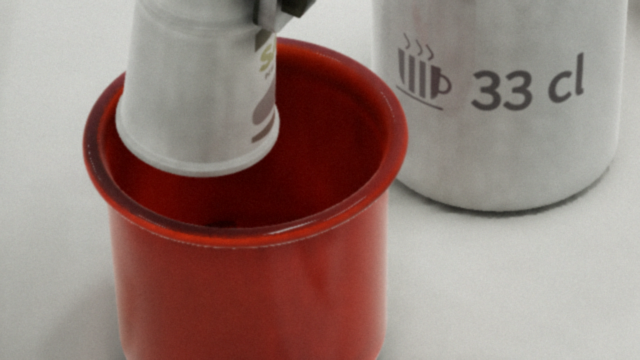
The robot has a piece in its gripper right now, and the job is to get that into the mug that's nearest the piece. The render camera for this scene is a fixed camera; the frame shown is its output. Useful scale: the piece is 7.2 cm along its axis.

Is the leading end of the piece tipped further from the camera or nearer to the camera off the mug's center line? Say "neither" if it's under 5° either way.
neither
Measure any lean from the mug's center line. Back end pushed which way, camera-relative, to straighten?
Away from the camera.
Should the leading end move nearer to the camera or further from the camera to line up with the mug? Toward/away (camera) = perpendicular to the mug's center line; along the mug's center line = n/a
Further
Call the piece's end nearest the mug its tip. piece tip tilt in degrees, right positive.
-6.3
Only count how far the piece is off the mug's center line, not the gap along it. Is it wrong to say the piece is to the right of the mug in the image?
Yes
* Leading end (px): (197, 123)
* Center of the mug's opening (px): (246, 131)
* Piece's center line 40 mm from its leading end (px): (205, 11)
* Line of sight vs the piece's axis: 49.0°
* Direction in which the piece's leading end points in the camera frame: [-0.09, 0.74, 0.67]
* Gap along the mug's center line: 7.1 mm
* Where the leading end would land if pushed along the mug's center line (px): (198, 143)
